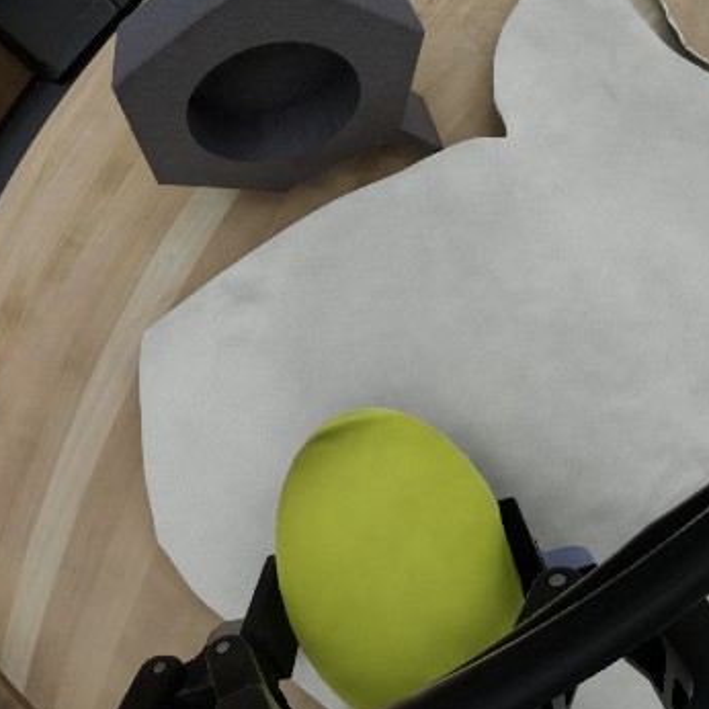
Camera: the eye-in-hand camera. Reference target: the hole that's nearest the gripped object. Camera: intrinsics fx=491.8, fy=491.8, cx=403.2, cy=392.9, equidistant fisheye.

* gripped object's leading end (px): (350, 410)
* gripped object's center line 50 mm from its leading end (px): (396, 567)
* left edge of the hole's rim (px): (189, 132)
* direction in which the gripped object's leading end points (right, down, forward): [-0.28, -0.95, 0.12]
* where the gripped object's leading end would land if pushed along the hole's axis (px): (282, 131)
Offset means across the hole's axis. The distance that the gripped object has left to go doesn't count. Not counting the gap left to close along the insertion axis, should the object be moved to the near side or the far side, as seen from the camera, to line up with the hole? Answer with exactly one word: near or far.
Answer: near
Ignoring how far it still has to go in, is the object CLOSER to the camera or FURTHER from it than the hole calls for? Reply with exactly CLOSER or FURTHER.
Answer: FURTHER
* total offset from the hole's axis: 14.1 mm
